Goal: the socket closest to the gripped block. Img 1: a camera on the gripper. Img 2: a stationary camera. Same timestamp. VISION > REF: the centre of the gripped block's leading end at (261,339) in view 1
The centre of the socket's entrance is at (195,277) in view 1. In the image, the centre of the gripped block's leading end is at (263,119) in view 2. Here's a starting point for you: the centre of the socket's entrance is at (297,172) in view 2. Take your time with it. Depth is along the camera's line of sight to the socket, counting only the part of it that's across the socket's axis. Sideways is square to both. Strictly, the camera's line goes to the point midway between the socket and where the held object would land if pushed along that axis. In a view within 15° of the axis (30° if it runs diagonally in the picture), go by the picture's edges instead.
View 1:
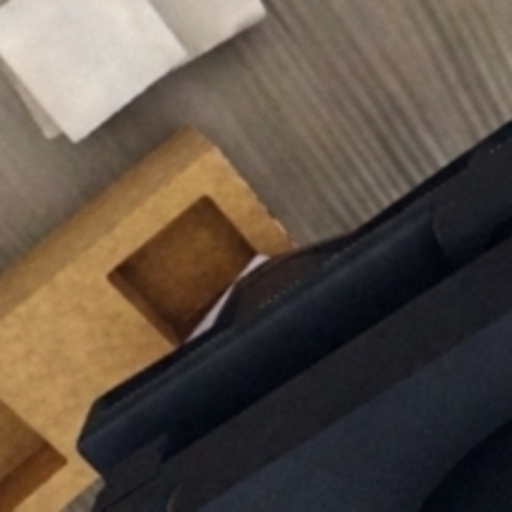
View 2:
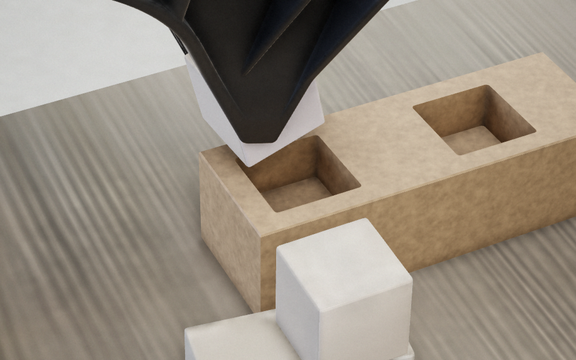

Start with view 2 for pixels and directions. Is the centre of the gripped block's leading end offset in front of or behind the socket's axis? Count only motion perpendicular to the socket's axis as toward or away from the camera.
Behind
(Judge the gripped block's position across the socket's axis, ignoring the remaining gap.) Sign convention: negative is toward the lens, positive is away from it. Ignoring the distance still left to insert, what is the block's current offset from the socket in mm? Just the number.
16.5
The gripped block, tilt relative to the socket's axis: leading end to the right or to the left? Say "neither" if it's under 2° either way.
Right
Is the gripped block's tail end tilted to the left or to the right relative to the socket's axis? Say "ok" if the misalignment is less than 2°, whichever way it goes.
Left
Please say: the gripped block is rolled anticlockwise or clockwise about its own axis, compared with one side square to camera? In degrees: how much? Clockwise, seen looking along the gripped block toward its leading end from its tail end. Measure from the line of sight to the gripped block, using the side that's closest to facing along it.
21° anticlockwise
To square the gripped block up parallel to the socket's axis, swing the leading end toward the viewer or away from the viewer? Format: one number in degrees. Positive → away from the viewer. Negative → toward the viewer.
-11
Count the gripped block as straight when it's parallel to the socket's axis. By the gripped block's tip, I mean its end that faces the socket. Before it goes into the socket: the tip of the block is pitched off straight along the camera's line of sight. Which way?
Away from the lens
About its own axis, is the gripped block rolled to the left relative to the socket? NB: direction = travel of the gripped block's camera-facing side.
No
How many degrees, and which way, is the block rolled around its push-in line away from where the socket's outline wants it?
5° counterclockwise.
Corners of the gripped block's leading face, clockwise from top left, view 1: (258,252), (337,328), (263,428), (176,352)
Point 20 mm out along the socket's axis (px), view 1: (212,308)
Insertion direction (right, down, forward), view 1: [-0.33, -0.15, 0.93]
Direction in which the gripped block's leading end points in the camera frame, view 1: [-0.45, 0.07, 0.89]
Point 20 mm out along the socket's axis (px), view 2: (298,121)
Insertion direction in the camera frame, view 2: [-0.01, 0.78, 0.63]
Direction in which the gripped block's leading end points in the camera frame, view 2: [0.17, 0.63, 0.76]
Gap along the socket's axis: 8.4 mm
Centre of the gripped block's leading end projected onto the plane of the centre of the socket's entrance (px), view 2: (263,140)
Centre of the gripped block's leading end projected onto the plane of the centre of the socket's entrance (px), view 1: (252,325)
